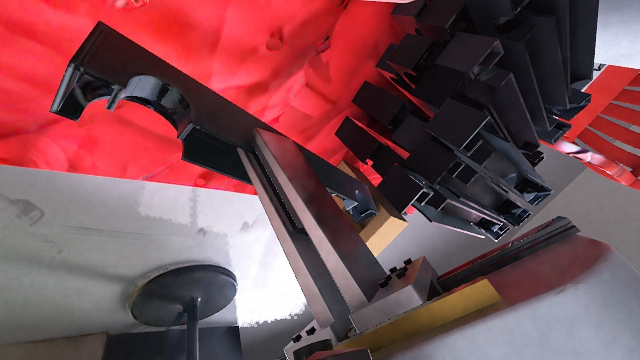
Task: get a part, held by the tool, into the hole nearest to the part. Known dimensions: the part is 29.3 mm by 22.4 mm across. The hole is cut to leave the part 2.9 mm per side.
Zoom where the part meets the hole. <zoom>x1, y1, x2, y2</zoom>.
<zoom>310, 140, 430, 260</zoom>
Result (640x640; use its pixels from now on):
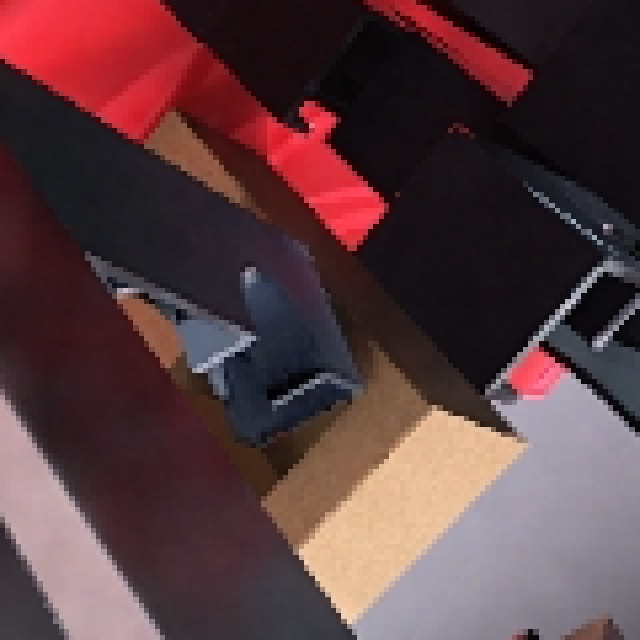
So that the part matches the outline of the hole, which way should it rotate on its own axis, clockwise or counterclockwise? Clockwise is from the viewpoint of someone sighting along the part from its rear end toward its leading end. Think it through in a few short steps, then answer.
Across its leading end, its midline runs from (230, 375) to (335, 314)
Matched to the hole, that would run from (238, 390) to (325, 300)
So it's rolled about 17° clockwise
So: Counterclockwise
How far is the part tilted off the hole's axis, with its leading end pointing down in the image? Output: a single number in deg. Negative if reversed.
2
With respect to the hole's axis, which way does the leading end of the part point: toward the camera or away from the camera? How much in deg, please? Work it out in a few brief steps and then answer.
Leading end at (281, 346)
50 mm back along its center line: (110, 262)
If it were straight, that would be at (78, 265)
The difference has a component of 26.7 px toward the camera
At about 4.44 px/mm, that's 26.7 / 4.44 = 6.0 mm
Its rear end leans asin(6.0 / 50) = 7° that way, so its leading end points away from the camera
So: 7° away
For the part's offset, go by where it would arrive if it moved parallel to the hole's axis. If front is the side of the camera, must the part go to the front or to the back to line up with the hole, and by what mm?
To the back, 6.1 mm.
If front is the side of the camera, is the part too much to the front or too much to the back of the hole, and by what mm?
Too much to the front, 6.1 mm.
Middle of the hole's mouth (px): (248, 390)
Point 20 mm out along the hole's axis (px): (175, 364)
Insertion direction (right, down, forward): [0.72, 0.31, 0.62]
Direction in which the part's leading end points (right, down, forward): [0.63, 0.32, 0.71]
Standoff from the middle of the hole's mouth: 3.0 mm
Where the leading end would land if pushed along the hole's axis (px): (291, 350)
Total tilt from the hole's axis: 7°
